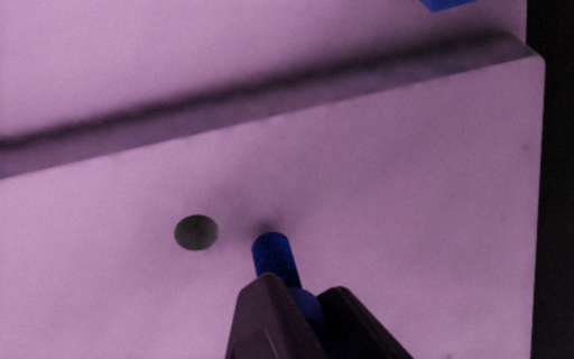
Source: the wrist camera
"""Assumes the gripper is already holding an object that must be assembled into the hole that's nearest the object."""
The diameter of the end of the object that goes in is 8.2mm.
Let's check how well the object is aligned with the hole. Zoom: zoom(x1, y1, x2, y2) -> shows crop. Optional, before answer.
zoom(90, 99, 350, 359)
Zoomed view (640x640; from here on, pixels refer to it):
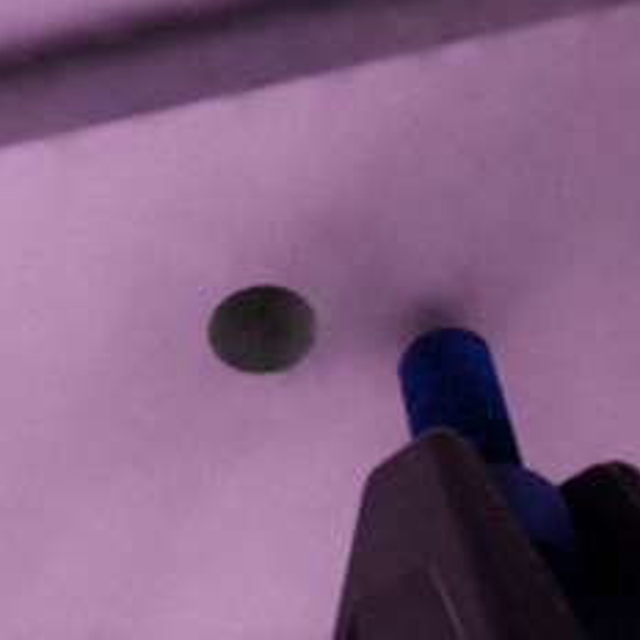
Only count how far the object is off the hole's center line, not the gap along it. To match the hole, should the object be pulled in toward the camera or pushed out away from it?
Pulled in
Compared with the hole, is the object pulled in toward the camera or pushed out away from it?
Pushed out
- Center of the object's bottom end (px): (444, 363)
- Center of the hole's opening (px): (263, 331)
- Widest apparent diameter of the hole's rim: 107 px
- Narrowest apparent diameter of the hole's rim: 85 px
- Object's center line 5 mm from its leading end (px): (452, 400)
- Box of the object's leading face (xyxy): [396, 324, 491, 401]
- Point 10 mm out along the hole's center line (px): (270, 406)
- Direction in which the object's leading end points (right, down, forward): [-0.16, -0.53, 0.83]
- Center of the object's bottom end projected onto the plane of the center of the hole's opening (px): (438, 338)
